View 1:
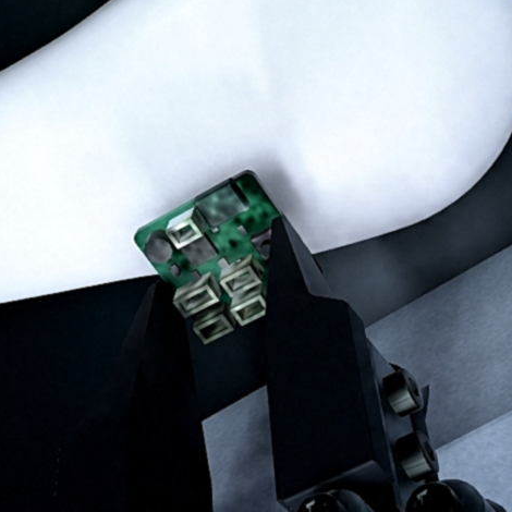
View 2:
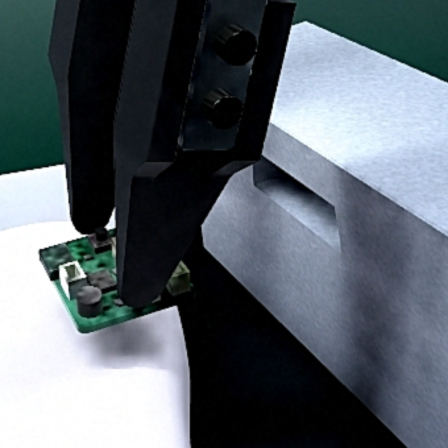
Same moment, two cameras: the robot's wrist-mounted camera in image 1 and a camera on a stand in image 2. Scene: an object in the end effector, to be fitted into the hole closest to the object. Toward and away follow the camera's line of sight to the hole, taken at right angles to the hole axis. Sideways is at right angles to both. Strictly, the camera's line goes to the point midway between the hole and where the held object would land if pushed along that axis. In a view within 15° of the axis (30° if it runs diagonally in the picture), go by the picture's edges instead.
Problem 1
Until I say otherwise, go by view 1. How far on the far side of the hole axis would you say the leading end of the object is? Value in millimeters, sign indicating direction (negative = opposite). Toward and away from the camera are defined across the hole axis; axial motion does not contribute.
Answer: 0
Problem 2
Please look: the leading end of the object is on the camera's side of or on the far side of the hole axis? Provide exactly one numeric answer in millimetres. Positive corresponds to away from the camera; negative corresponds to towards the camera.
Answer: 0
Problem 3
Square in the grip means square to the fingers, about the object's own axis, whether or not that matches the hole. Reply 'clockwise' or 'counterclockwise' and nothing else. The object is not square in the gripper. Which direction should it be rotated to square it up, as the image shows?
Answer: counterclockwise
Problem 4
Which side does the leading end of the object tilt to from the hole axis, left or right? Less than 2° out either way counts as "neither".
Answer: neither
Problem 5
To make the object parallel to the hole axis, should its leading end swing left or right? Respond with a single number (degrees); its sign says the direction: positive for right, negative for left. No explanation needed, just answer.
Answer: 1
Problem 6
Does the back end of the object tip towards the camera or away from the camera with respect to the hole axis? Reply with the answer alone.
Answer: towards
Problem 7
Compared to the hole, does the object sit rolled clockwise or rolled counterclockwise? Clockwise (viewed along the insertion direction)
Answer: clockwise
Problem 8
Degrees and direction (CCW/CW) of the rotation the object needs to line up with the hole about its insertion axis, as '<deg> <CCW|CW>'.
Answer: 2 CCW
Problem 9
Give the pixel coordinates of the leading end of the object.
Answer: (263, 312)
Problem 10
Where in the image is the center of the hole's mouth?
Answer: (360, 437)
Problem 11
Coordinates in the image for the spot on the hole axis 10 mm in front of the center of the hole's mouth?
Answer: (328, 395)
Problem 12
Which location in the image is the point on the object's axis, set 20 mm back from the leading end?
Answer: (198, 221)
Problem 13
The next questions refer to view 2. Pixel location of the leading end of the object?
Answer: (168, 247)
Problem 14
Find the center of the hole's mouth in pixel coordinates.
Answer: (292, 196)
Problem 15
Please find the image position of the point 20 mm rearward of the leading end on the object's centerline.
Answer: (71, 276)
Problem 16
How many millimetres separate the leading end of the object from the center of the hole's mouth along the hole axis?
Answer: 29 mm
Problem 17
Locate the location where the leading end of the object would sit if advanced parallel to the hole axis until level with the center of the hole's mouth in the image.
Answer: (293, 197)
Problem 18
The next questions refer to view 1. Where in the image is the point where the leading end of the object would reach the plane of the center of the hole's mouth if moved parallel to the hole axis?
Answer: (359, 437)
